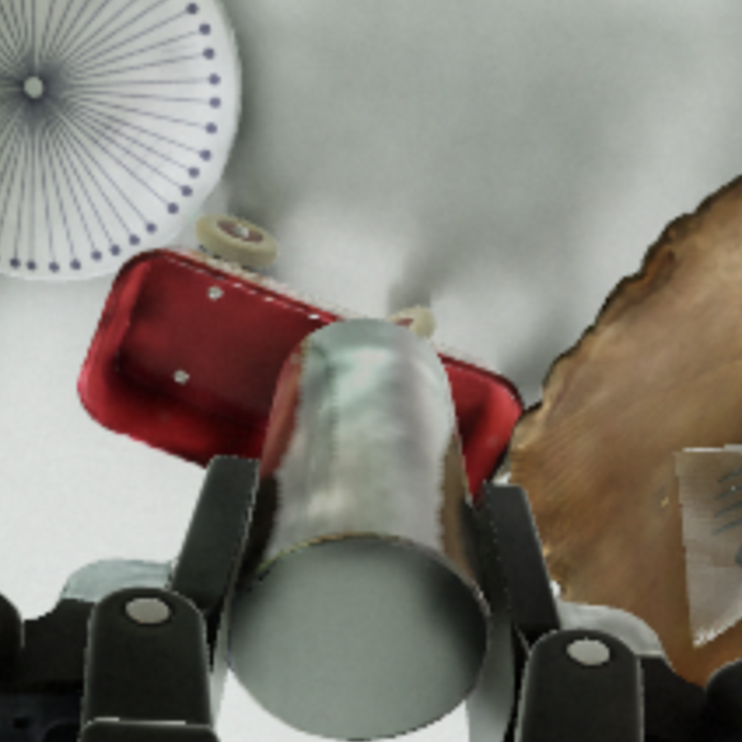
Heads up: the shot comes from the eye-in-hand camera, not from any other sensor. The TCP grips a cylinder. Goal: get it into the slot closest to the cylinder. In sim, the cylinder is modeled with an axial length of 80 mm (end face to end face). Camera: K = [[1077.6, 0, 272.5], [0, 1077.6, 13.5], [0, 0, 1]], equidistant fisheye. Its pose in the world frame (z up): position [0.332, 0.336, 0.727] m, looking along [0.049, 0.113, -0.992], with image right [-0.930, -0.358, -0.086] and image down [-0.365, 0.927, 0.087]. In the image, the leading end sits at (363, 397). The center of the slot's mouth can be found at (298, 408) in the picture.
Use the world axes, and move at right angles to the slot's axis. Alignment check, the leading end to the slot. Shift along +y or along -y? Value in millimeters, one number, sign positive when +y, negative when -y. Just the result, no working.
+24.9

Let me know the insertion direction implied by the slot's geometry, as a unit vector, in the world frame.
[0.00, 0.00, -1.00]

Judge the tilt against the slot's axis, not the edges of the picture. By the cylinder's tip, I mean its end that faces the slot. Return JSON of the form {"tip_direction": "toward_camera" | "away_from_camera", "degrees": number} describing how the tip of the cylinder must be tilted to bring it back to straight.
{"tip_direction": "toward_camera", "degrees": 2.9}

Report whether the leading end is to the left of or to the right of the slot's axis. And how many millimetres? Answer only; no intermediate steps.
Right, 12.9 mm

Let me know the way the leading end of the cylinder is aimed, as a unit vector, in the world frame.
[-0.02, 0.05, -1.00]

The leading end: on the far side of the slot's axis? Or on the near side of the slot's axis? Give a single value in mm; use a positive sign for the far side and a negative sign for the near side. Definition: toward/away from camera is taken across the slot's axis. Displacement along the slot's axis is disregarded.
-22.0

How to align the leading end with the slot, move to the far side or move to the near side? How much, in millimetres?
Far side, 22.0 mm

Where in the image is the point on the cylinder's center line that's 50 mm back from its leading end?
(360, 526)

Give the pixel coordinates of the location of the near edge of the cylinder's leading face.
(370, 316)

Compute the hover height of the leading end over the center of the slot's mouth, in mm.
37.7 mm

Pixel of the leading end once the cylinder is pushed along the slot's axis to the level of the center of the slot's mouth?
(364, 324)
